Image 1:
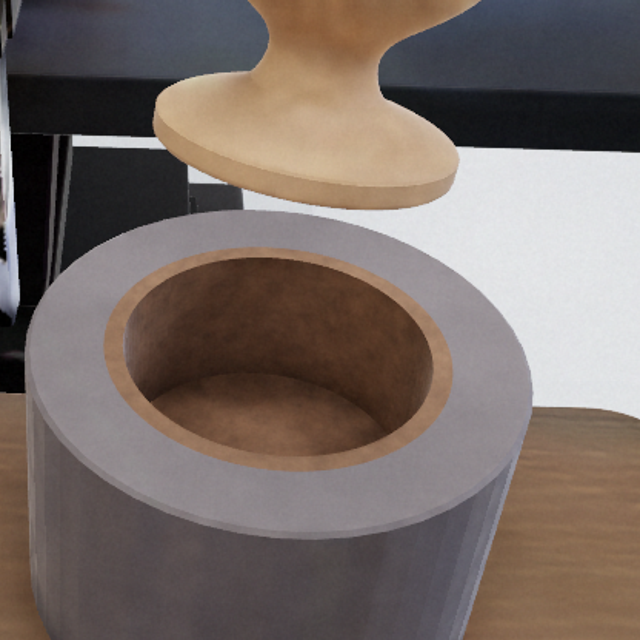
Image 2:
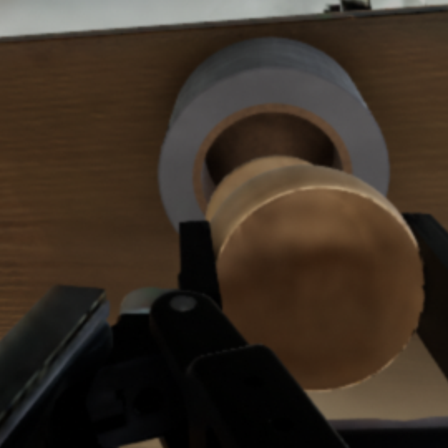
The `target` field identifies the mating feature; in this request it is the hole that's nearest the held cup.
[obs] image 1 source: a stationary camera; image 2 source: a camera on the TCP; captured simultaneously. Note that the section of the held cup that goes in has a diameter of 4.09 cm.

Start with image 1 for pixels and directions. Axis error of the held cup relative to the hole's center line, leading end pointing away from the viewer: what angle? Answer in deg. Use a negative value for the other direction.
-13
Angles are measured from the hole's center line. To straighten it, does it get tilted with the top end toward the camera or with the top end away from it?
Top toward
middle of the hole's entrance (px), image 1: (277, 348)
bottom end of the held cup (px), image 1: (301, 152)
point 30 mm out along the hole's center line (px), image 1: (299, 178)
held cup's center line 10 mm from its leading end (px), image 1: (317, 79)
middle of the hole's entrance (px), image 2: (271, 179)
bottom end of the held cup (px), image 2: (275, 224)
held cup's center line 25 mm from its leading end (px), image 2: (290, 248)
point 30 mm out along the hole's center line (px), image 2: (275, 218)
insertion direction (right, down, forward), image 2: [0.11, -0.35, 0.93]
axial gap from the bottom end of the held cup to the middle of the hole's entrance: 34.3 mm
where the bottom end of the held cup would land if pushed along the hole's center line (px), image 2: (270, 179)
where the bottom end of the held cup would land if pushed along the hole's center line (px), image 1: (275, 348)
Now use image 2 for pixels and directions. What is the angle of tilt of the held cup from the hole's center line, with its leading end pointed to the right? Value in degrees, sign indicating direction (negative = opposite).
-7
